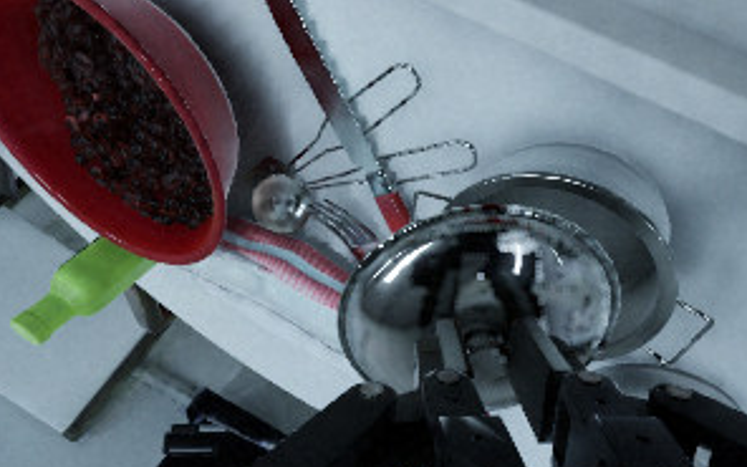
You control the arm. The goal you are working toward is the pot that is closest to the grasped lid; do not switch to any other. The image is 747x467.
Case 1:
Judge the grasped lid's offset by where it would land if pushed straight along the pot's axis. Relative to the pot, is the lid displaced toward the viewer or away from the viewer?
Toward the viewer

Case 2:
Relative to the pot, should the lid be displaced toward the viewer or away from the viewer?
Away from the viewer

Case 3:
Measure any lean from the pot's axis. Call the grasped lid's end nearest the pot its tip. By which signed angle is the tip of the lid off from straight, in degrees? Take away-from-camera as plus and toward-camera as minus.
+11°

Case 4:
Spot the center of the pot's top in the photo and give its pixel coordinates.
(540, 281)

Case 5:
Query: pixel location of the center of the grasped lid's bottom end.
(475, 323)

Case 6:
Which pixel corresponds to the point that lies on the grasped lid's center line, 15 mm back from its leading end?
(481, 355)

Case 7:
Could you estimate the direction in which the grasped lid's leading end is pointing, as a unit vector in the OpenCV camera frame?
[-0.01, -0.65, 0.76]

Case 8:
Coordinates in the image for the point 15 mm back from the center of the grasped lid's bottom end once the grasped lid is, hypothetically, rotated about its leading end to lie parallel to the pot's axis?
(460, 355)

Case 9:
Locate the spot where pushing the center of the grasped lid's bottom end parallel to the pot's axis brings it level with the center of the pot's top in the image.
(514, 242)
